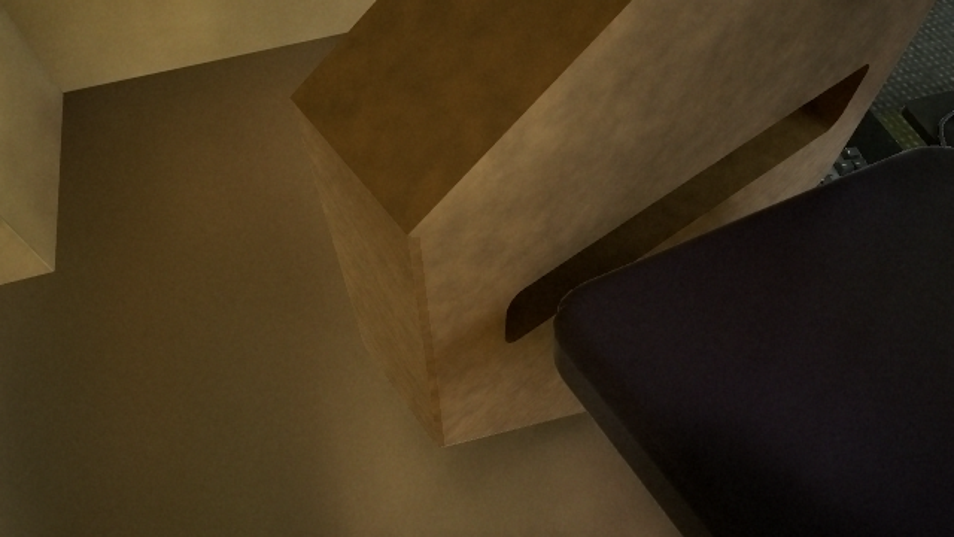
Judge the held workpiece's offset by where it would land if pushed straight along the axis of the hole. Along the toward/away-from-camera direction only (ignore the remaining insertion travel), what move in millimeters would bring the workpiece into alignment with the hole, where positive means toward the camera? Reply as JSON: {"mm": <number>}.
{"mm": -2.6}

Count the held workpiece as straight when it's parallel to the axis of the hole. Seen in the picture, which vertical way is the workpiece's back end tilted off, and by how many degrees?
Up, 2°

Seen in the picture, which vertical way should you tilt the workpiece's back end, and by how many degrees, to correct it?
Down, 2°

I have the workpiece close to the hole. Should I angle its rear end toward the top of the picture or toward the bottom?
Bottom

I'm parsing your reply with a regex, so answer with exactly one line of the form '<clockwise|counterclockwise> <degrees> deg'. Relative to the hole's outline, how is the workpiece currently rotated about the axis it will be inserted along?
clockwise 4 deg

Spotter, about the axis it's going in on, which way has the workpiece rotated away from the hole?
Clockwise

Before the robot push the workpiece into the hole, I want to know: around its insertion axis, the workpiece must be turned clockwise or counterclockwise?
Counterclockwise

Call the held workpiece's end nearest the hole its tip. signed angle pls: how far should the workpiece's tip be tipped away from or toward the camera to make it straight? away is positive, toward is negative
-18°
